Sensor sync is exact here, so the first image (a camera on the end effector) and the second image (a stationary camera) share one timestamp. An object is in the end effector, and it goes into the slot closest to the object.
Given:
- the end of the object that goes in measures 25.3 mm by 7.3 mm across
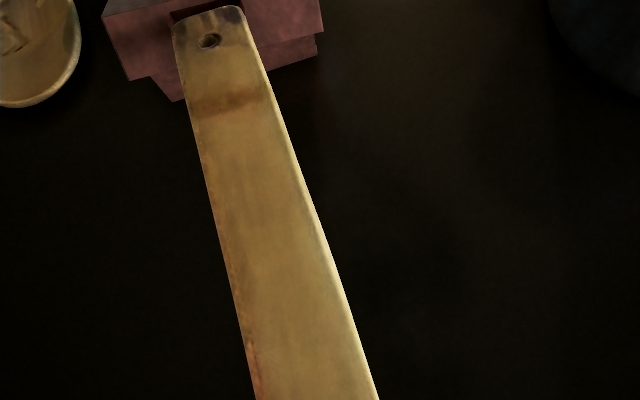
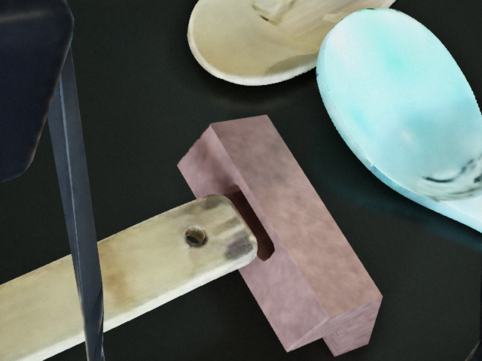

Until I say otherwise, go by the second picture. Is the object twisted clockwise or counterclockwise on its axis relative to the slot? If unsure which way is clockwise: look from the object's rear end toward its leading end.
Counterclockwise
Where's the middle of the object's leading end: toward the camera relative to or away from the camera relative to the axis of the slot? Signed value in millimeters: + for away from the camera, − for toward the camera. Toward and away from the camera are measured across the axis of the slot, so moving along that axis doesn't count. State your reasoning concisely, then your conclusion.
The second picture: leading end at (243, 223), slot at (248, 222)
The first picture: leading end at (206, 17), slot at (206, 16)
Let g be the gap along the axis, d the offset away from the second picture's camera, and s the offset downward in the second picture
s ≈ -0.1 mm
In the second picture it looks 1.7 mm out along the axis: 0.71 g + 0.7 d = 1.7
In the first picture it looks 0.3 mm out along the axis: 0.26 g + 0.93 d + 0.25 s = 0.3
Solving: g = 2.8 mm, d = -0.4 mm
So: -0.4
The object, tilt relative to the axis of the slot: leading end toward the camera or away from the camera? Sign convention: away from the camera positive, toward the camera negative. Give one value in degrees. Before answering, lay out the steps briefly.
If it were straight, the object would be seen about 46° from end-on
It's seen about 63° from end-on
Its rear end leans 63 - 46 = 17° away from the camera, so its leading end points toward the camera
So: -17
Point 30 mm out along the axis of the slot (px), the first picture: (211, 44)
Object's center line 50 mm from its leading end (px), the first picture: (235, 118)
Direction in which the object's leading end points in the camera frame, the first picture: [-0.29, -0.77, 0.56]
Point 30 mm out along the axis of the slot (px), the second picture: (177, 241)
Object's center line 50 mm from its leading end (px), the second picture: (101, 286)
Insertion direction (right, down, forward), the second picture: [0.70, -0.15, 0.70]
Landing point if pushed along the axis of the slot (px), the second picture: (249, 221)
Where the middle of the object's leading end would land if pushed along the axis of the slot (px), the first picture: (206, 15)
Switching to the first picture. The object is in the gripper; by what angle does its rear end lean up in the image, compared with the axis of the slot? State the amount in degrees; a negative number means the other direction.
-18
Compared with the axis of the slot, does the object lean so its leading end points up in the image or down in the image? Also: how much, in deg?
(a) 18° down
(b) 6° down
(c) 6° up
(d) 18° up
d
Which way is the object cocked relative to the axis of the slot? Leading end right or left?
Left
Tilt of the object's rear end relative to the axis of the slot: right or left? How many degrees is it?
Right, 4°
